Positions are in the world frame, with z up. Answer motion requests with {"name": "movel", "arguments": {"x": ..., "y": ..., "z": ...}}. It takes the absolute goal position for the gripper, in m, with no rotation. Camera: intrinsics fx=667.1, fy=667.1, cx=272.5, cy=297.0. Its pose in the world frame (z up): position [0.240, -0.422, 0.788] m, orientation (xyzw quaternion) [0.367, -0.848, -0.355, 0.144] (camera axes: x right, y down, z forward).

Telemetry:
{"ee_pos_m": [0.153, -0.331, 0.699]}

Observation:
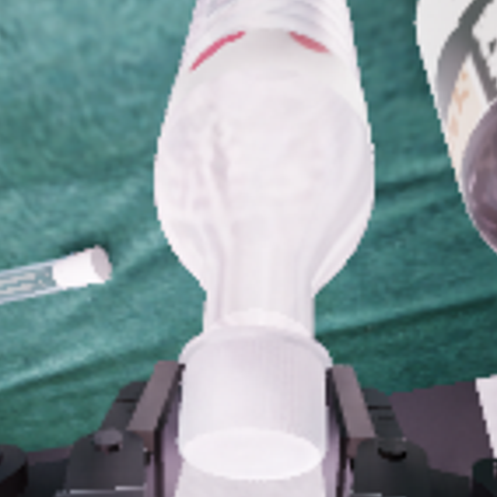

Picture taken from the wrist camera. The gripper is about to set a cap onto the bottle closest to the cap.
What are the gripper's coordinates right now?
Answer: [0.153, -0.331, 0.699]

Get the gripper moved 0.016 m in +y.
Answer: {"name": "movel", "arguments": {"x": 0.153, "y": -0.315, "z": 0.699}}
